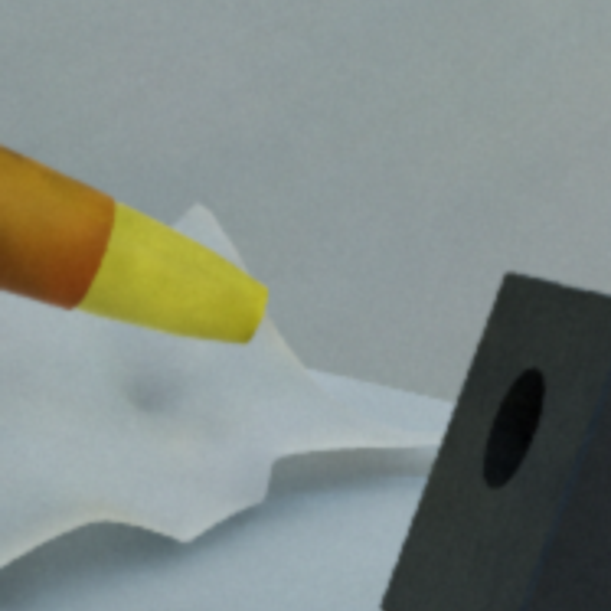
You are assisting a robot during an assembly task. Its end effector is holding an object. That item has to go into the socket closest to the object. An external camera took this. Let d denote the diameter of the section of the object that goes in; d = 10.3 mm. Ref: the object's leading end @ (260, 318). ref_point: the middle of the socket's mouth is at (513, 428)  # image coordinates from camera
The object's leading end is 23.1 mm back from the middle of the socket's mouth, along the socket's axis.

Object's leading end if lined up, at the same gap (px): (263, 334)
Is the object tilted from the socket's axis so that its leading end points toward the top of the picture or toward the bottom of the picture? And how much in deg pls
0°
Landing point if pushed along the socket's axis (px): (507, 411)
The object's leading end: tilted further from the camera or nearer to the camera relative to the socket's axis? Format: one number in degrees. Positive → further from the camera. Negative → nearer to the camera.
0
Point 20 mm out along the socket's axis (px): (298, 347)
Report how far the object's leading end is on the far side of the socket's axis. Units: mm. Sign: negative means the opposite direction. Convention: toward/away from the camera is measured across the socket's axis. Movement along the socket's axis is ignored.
3.0
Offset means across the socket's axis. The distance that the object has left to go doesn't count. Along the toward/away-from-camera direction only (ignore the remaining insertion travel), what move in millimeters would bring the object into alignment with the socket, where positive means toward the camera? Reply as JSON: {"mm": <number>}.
{"mm": 3.0}
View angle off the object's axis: 76°
